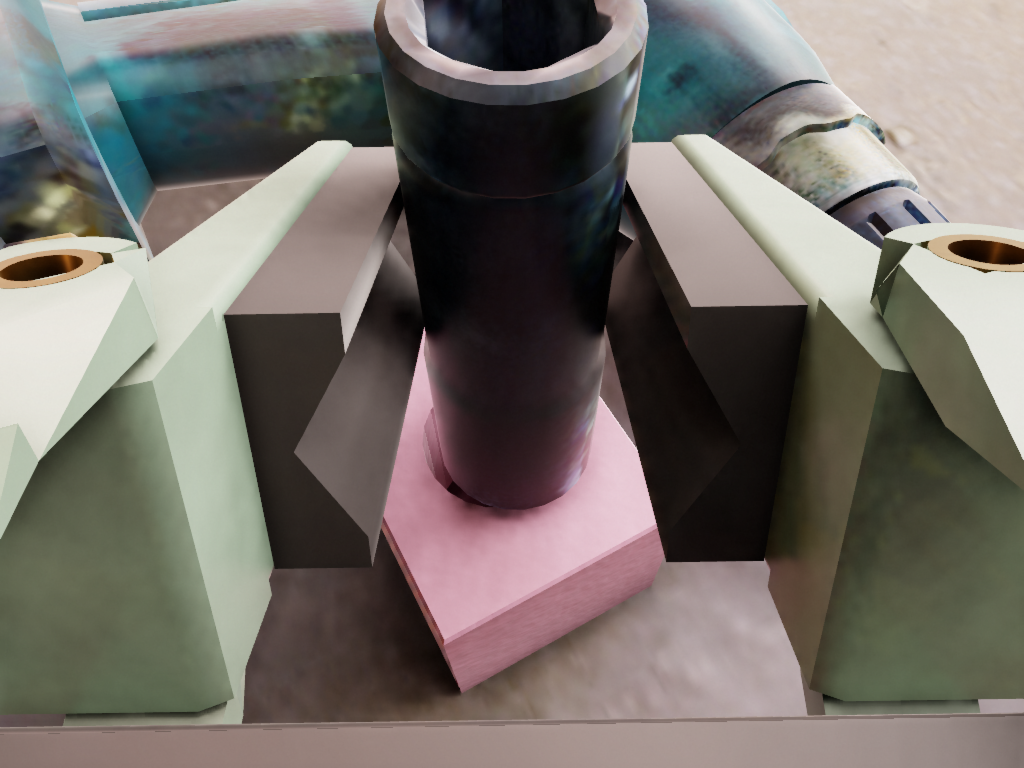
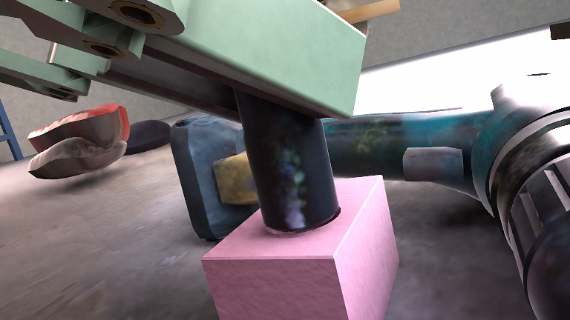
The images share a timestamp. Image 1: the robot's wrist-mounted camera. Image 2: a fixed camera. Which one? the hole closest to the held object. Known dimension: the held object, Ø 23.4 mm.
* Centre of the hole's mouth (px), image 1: [498, 436]
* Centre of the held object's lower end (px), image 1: [515, 444]
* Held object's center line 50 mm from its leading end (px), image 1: [513, 222]
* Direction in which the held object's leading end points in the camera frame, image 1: [0.01, 0.54, 0.84]
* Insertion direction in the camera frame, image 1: [0.02, 0.51, 0.86]
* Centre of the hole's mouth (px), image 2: [302, 216]
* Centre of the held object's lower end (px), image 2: [302, 217]
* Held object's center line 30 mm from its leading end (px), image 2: [280, 121]
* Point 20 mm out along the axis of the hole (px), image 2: [287, 156]
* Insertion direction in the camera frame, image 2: [0.24, 0.95, 0.20]
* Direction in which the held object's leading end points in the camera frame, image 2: [0.22, 0.96, 0.19]
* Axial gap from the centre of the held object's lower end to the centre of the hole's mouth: 1.2 mm
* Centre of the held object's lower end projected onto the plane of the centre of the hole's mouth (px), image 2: [302, 220]
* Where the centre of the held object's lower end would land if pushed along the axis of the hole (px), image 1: [516, 448]
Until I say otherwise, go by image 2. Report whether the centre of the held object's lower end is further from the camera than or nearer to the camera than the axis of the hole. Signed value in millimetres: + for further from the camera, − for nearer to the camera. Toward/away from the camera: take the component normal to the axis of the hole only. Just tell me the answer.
-3.5
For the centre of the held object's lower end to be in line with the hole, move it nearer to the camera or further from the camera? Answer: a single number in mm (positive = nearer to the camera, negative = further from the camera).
-3.5
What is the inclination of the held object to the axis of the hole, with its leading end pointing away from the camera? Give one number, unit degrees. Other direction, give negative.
0
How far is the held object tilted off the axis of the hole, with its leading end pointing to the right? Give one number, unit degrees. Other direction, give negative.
-1
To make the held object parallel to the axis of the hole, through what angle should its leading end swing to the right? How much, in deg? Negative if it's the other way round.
1
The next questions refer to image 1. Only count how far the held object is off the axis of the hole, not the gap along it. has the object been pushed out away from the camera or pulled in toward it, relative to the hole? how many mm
pulled in toward the camera, 2.3 mm
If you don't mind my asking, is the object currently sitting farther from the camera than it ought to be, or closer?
closer
